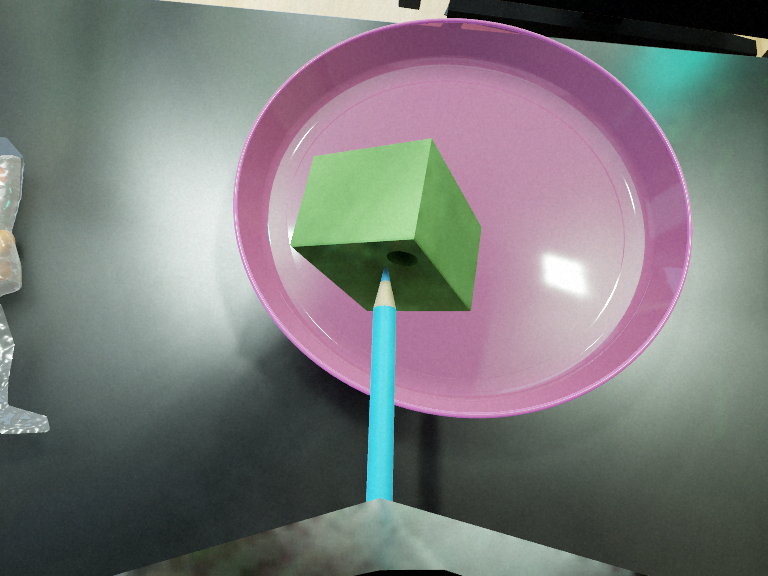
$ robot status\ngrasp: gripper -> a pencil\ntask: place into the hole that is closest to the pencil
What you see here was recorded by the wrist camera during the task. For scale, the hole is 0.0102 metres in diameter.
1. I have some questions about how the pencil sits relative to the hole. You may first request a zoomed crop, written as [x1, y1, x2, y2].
[310, 240, 440, 370]
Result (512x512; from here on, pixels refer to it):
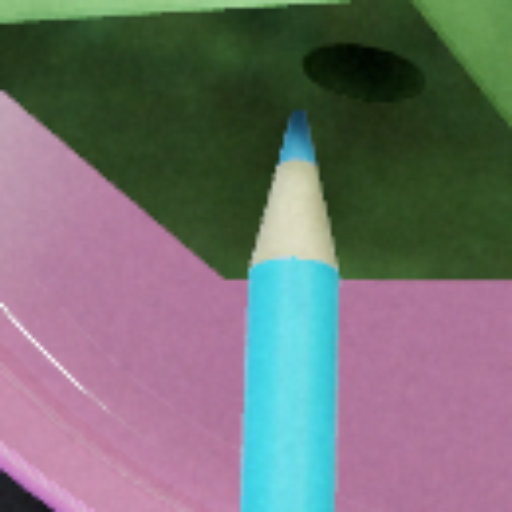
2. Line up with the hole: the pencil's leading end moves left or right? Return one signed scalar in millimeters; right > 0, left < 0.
4.7
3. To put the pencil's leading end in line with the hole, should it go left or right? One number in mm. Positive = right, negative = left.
4.7
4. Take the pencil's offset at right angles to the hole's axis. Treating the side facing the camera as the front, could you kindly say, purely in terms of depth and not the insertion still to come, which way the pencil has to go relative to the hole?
Toward the front
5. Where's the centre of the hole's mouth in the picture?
(363, 73)
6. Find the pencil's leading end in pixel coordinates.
(298, 110)
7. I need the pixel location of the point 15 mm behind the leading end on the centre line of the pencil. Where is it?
(293, 280)
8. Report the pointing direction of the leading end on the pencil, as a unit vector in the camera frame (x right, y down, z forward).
[0.03, -0.92, 0.40]
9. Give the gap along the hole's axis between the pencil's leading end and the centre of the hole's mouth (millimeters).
2.1
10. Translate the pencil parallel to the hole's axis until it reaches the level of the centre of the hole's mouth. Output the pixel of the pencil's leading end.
(303, 86)
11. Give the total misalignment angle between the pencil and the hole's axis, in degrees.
9
